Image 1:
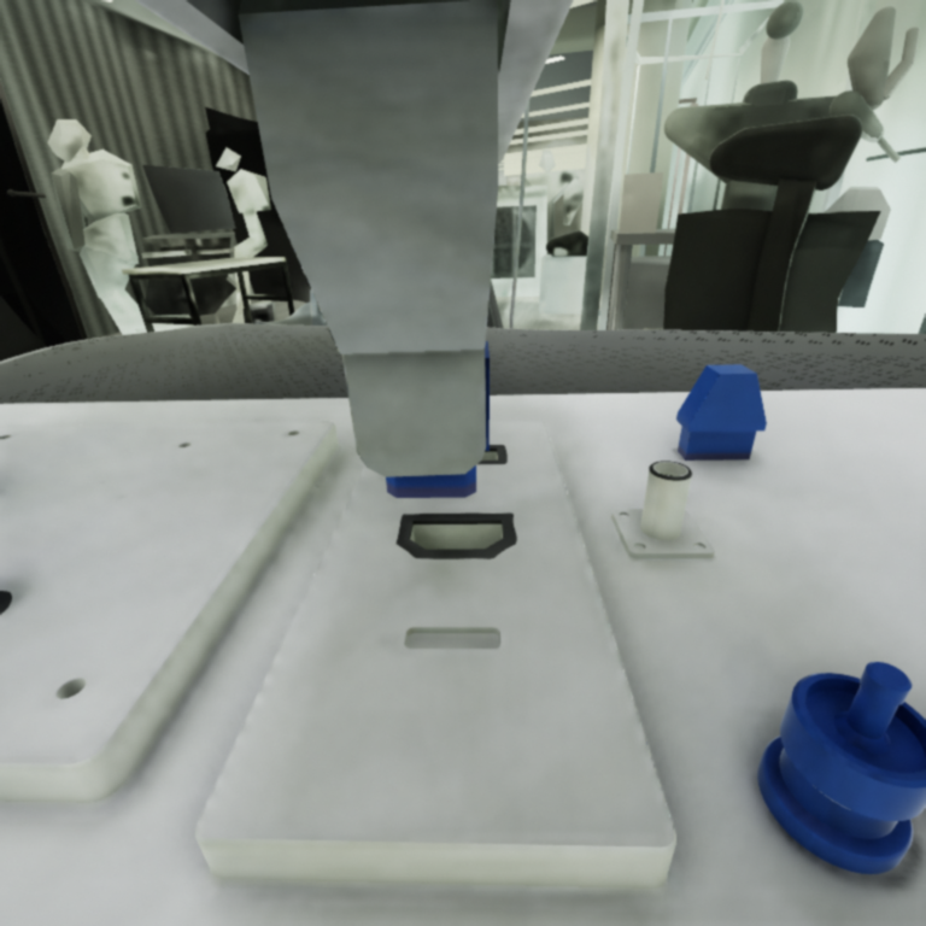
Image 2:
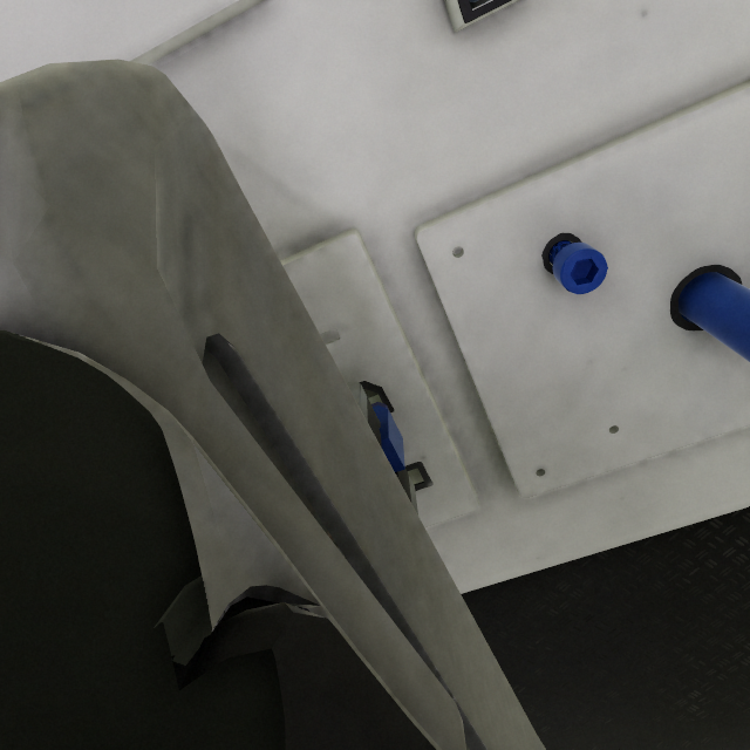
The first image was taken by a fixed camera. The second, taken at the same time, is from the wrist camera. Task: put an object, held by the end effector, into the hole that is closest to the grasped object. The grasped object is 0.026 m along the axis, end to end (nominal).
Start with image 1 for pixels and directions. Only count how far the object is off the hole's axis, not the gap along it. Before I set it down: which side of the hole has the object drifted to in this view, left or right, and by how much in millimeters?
Left, 4.1 millimeters
